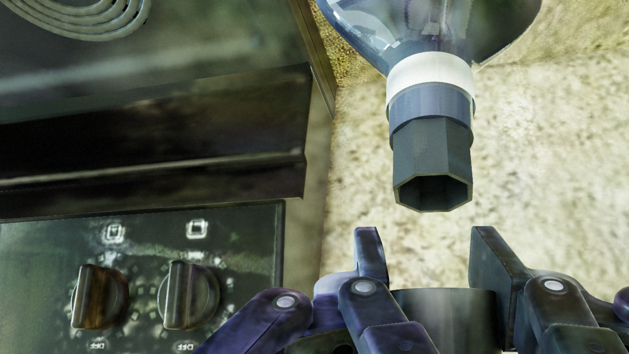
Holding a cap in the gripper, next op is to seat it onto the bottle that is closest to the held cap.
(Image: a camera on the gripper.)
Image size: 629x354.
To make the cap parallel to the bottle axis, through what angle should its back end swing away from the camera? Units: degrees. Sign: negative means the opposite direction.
-15

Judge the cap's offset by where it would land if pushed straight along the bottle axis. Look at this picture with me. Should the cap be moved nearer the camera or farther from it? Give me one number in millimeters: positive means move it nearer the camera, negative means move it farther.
-3 mm

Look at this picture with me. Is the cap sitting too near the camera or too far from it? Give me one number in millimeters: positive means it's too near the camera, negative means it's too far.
+3 mm

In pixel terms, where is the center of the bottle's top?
[432, 193]

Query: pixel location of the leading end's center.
[436, 293]

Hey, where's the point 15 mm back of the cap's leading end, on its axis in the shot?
[440, 348]

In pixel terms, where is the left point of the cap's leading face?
[380, 293]

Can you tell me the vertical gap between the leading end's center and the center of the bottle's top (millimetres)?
35 mm

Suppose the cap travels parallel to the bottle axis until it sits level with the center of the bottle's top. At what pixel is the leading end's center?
[432, 188]

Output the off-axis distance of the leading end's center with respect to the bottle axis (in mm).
3 mm
